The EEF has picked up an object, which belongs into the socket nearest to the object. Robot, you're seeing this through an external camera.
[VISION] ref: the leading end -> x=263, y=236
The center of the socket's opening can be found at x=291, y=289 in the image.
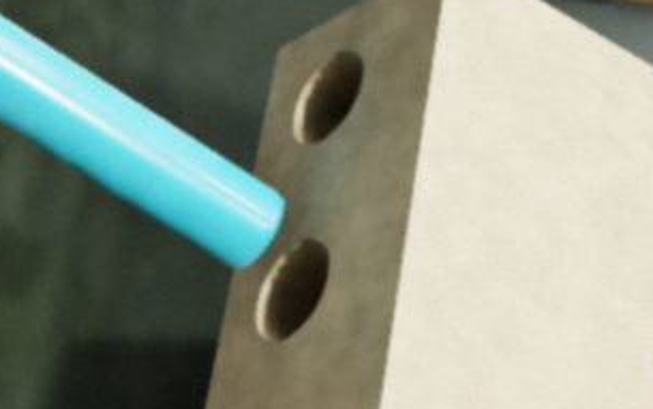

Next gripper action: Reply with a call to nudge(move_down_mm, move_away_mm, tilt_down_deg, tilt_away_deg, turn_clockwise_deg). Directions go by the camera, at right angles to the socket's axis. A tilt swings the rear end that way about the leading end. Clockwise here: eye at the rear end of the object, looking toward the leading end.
nudge(2.7, -2.8, 4, -12, 0)
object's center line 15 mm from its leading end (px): x=106, y=136
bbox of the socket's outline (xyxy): [255, 238, 329, 342]
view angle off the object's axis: 74 degrees
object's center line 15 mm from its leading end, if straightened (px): x=109, y=153
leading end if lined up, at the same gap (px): x=262, y=274
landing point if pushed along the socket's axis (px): x=292, y=252
